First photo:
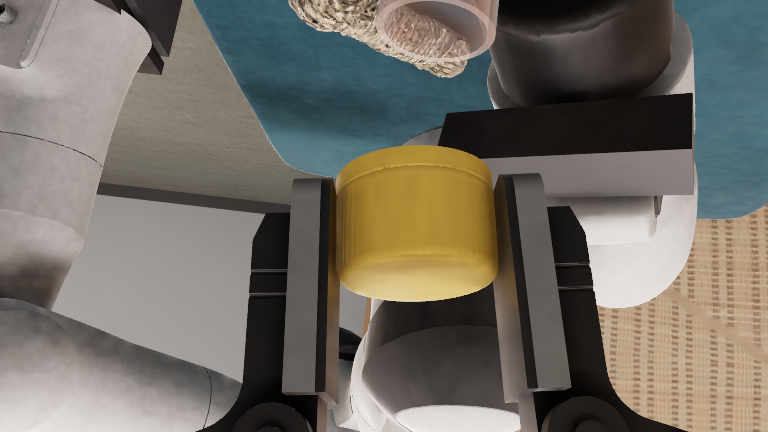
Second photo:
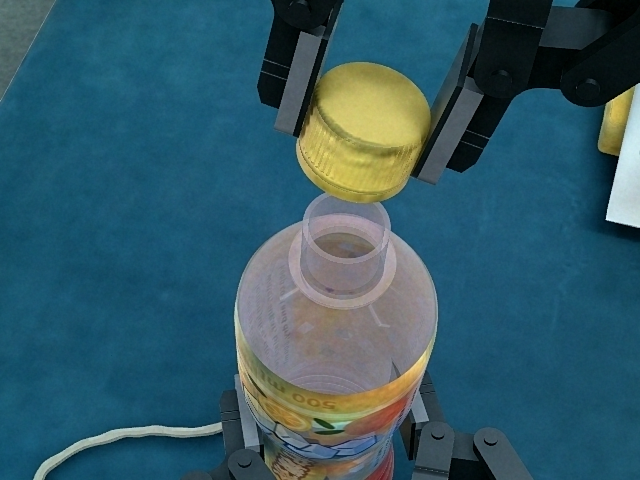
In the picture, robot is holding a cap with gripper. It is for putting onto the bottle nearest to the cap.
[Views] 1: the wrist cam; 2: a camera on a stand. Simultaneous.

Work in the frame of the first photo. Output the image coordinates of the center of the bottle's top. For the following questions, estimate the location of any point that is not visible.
(435, 32)
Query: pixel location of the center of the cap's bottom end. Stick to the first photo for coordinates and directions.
(413, 183)
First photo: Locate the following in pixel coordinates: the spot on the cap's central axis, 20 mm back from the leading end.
(417, 280)
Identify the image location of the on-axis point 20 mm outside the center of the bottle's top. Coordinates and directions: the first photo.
(424, 119)
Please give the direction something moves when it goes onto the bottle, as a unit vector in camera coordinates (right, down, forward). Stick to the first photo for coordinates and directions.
[0.13, -0.96, 0.26]
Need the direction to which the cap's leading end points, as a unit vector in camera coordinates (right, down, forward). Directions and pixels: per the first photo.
[-0.01, -0.92, 0.39]
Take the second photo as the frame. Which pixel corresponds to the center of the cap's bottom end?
(353, 156)
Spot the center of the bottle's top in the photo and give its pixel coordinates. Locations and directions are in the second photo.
(346, 225)
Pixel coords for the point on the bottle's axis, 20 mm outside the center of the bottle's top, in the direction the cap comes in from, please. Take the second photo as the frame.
(352, 186)
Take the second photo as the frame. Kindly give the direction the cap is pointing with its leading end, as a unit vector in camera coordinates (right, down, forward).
[-0.22, 0.58, 0.78]
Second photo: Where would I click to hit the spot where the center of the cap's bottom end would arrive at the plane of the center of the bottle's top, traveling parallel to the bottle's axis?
(344, 224)
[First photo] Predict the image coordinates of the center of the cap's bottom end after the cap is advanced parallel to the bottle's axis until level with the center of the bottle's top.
(432, 31)
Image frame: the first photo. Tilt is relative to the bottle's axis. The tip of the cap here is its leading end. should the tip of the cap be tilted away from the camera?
no
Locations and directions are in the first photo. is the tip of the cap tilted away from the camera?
yes
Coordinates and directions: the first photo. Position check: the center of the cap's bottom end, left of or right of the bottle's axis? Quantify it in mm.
left, 0.6 mm
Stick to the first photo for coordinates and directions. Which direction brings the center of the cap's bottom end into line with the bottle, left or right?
right
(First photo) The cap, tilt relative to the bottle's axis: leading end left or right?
left
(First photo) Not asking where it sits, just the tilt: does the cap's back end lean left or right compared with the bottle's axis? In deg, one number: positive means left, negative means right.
-8
